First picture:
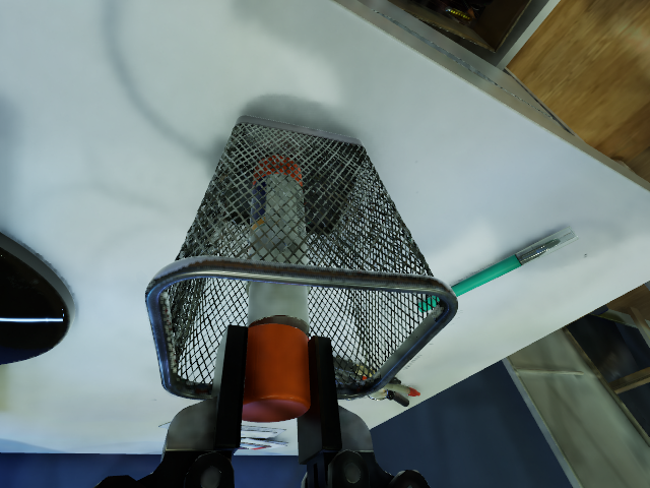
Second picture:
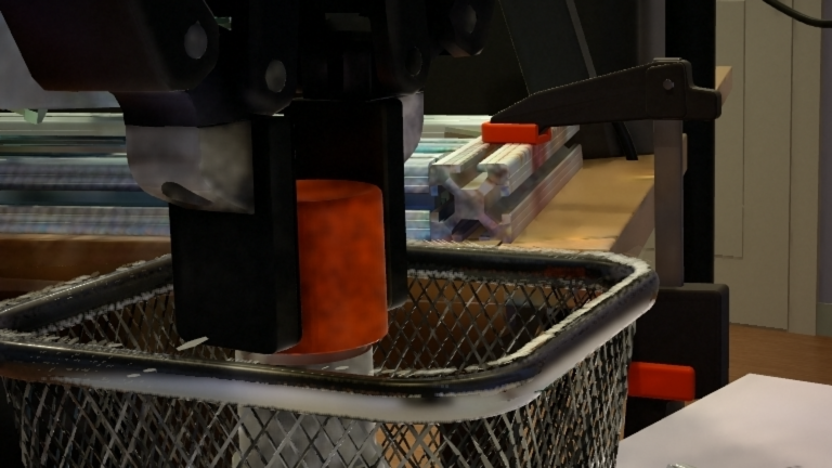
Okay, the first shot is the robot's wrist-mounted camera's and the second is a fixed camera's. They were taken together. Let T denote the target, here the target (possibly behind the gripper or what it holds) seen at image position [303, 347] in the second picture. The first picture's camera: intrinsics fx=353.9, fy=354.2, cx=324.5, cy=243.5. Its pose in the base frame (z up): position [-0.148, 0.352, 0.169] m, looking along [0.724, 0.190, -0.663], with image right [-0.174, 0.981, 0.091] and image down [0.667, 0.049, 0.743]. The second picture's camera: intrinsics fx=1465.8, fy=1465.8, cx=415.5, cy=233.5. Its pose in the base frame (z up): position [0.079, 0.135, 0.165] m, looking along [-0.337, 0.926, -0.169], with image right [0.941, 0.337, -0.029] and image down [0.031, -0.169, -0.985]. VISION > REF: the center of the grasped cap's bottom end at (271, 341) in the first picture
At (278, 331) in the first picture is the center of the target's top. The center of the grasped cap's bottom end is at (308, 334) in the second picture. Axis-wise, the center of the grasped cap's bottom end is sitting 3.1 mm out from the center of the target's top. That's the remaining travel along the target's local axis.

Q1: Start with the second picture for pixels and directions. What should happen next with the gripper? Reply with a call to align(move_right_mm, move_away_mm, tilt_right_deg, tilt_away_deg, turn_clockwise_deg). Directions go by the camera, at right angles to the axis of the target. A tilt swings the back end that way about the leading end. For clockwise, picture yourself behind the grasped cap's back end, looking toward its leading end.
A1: align(-0.9, 3.0, 0, 1, 0)
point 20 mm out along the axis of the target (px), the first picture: (278, 383)
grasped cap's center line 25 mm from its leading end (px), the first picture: (270, 410)
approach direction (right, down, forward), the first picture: [-0.09, -0.74, 0.66]
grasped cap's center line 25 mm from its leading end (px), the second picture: (302, 191)
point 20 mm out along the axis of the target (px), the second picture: (299, 234)
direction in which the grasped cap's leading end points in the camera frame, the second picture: [0.03, 0.98, 0.18]
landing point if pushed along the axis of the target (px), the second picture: (309, 351)
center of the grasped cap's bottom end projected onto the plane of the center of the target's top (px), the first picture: (271, 334)
